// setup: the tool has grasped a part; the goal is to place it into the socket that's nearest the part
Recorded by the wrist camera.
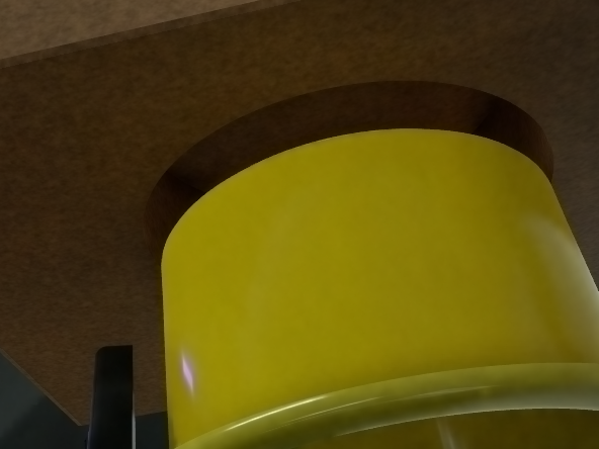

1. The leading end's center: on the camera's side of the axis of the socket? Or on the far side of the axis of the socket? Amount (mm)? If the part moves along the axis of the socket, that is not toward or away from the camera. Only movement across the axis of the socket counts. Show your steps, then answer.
Leading end at x=352, y=237, socket at x=346, y=214
Gap along the axis ≈ 7.0 mm
Pushed straight in, it lands at x=345, y=205
Its miss has a component of 9.8 px towards the camera
Scale that way ≈ 2.74 px/mm
Offset = 9.8 / 2.74 = 3.6 mm
=> Camera's side, 3.6 mm
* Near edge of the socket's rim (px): x=318, y=90
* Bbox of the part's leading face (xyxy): [166, 121, 543, 319]
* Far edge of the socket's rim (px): x=365, y=300
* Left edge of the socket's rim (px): x=151, y=255
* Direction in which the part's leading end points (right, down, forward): [-0.10, -0.81, 0.58]
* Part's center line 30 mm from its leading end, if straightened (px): x=387, y=396
